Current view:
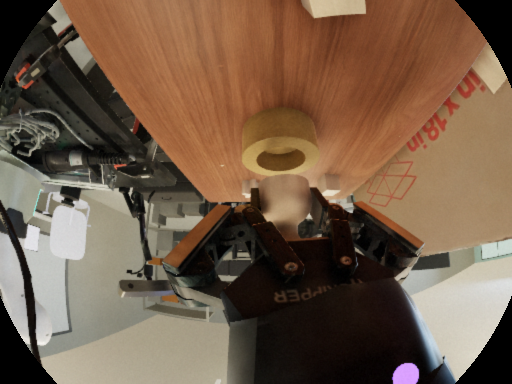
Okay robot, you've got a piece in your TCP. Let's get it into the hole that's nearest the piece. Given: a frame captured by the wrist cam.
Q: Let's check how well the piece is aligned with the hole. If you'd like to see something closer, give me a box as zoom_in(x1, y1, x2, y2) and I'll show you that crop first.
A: zoom_in(180, 110, 340, 270)
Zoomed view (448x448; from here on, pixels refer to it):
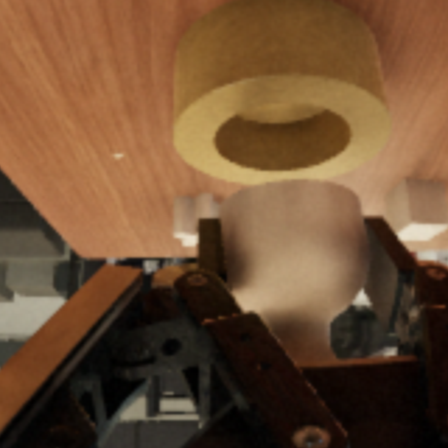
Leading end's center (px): (289, 209)
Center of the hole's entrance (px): (283, 140)
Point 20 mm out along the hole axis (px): (286, 190)
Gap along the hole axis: 32.2 mm
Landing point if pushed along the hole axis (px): (283, 123)
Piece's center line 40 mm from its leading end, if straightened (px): (296, 333)
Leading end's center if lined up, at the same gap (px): (288, 222)

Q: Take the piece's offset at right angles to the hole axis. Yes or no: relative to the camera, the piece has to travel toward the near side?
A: No

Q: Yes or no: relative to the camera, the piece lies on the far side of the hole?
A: No

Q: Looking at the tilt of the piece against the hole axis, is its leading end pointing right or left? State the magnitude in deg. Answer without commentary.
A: 0°
